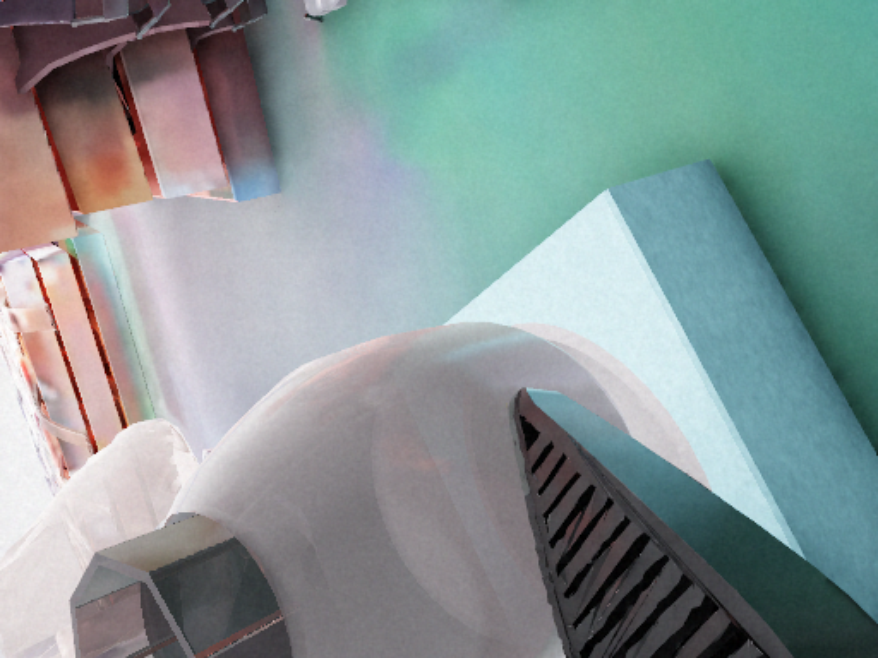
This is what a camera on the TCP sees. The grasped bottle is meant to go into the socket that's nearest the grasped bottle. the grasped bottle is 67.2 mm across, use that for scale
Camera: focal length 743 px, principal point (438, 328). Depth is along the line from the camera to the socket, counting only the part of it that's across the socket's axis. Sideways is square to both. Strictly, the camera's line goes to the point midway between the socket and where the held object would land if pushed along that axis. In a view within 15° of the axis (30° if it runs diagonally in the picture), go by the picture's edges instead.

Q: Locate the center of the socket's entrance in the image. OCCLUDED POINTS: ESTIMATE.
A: (571, 492)

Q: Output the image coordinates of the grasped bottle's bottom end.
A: (495, 484)

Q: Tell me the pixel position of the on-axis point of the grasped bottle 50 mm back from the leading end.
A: (313, 579)

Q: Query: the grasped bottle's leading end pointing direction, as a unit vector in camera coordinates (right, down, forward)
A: [0.60, -0.12, 0.79]

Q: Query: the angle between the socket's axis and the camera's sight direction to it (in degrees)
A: 55°

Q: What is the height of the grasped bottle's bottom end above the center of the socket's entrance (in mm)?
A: 16 mm

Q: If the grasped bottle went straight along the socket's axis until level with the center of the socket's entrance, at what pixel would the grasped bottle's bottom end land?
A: (554, 453)

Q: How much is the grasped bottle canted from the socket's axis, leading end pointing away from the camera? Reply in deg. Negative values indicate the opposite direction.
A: 23

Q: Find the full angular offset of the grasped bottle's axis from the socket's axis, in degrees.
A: 23°
